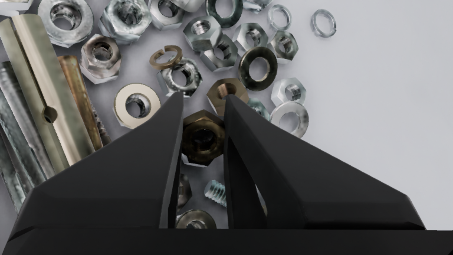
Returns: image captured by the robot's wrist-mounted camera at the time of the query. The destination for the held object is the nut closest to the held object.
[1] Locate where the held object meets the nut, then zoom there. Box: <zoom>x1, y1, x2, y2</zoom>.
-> <zoom>140, 80, 250, 190</zoom>
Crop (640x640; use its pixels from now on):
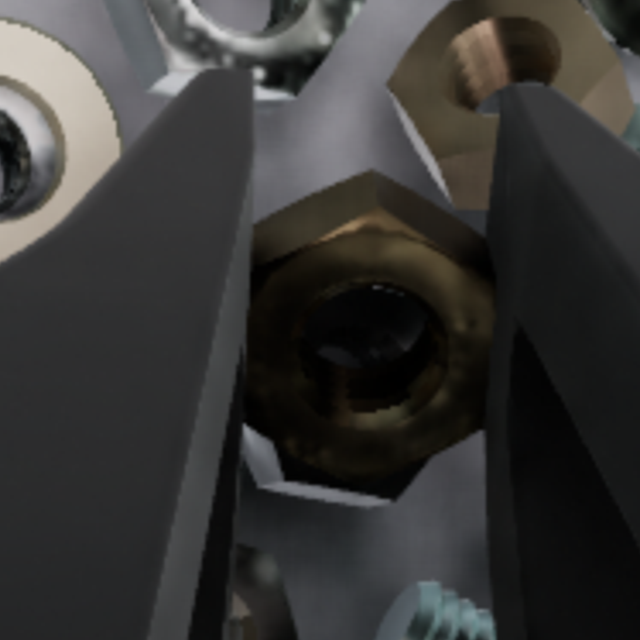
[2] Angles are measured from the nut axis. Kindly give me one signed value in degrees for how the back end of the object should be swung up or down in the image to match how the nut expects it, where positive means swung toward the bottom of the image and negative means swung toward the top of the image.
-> -25°
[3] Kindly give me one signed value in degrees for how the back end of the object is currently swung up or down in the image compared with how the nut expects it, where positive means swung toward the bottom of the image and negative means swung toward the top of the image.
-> +25°
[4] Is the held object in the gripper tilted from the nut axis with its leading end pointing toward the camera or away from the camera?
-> away
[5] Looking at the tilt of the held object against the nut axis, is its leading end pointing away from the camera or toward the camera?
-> away
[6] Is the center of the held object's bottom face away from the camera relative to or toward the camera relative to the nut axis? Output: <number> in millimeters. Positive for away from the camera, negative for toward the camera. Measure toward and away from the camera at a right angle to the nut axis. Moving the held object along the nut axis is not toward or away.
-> -0.6
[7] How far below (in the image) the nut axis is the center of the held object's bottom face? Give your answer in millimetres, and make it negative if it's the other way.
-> -4.7
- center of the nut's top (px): (359, 388)
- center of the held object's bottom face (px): (361, 302)
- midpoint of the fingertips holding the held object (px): (371, 173)
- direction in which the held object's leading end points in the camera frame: [-0.11, -0.39, 0.91]
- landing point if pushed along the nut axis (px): (324, 317)
